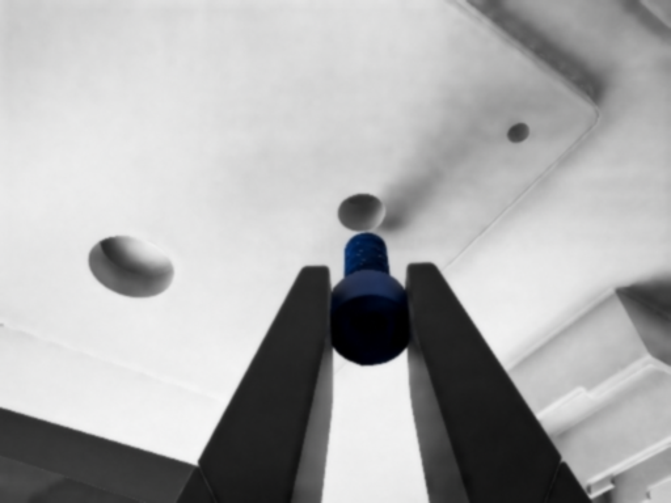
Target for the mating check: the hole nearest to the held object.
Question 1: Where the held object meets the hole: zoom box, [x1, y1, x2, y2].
[220, 140, 490, 410]
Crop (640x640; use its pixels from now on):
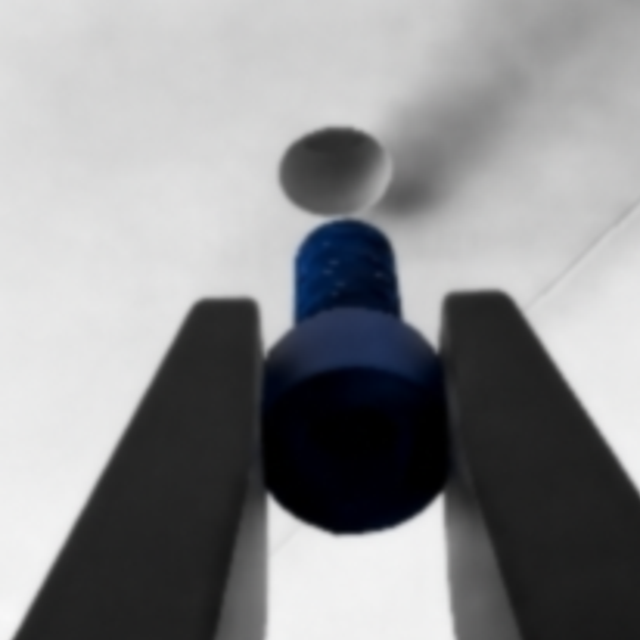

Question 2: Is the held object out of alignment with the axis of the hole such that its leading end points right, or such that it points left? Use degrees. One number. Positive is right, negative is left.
+1

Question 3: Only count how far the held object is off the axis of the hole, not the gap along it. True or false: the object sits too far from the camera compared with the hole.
True

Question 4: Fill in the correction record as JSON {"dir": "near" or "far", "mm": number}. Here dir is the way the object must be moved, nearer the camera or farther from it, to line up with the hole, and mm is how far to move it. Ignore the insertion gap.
{"dir": "near", "mm": 5}

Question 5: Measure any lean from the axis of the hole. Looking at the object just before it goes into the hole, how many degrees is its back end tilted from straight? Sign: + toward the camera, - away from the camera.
+15°

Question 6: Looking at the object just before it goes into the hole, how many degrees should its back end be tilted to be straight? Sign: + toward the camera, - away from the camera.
-15°
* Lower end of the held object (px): (344, 261)
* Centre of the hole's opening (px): (335, 173)
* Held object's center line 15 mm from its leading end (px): (349, 352)
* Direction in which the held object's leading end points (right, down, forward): [0.03, -0.43, 0.90]

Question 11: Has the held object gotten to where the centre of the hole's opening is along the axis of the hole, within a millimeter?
No
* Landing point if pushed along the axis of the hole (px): (341, 220)
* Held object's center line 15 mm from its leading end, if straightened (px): (355, 396)
